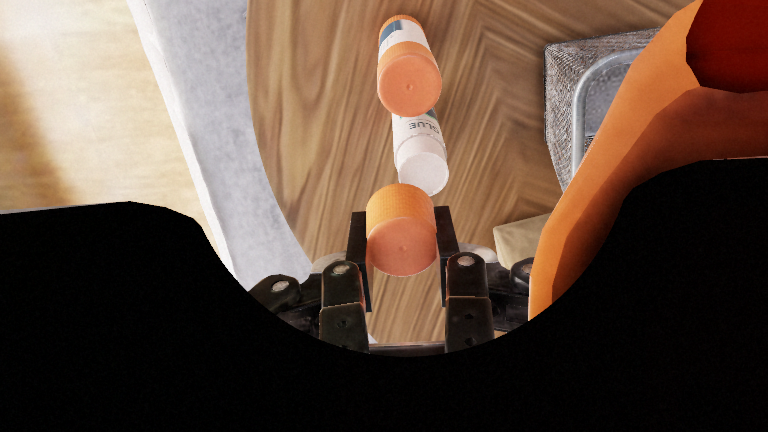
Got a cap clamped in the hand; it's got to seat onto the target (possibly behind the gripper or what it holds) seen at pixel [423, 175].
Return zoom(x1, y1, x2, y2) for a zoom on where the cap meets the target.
zoom(330, 110, 490, 270)
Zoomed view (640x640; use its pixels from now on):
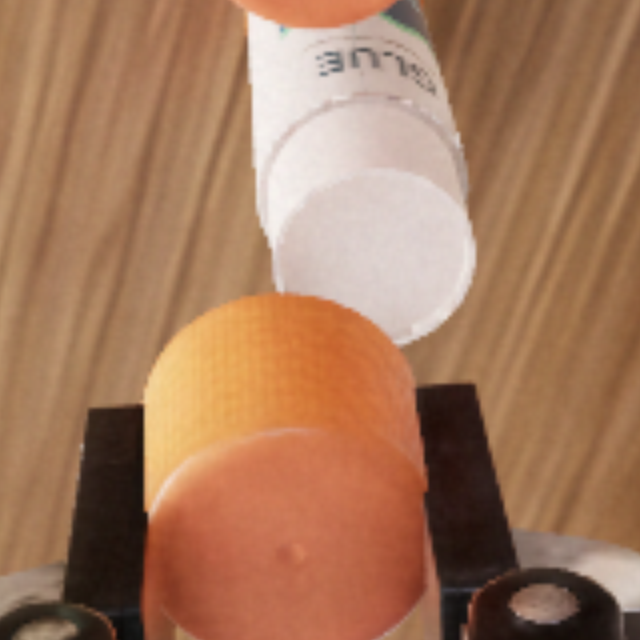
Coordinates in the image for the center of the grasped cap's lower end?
(280, 413)
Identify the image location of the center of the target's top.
(373, 261)
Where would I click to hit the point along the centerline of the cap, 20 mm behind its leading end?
(288, 526)
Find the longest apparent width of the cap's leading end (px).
275 px
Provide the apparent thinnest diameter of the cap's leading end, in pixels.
233 px
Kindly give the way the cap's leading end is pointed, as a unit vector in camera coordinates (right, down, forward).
[-0.01, -0.52, 0.85]
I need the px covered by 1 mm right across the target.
8.5
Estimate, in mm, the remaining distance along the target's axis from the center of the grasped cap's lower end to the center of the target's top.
38.0 mm
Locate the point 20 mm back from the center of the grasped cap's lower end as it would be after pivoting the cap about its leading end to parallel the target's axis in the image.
(287, 525)
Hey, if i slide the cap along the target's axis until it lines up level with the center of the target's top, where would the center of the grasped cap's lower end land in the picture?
(269, 249)
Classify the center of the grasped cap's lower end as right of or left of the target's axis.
Left
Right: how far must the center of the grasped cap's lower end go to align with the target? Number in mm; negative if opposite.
12.0
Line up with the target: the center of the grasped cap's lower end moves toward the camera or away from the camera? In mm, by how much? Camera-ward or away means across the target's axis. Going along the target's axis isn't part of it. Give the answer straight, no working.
Away, 3.3 mm
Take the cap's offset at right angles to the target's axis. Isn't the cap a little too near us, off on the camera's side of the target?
Yes
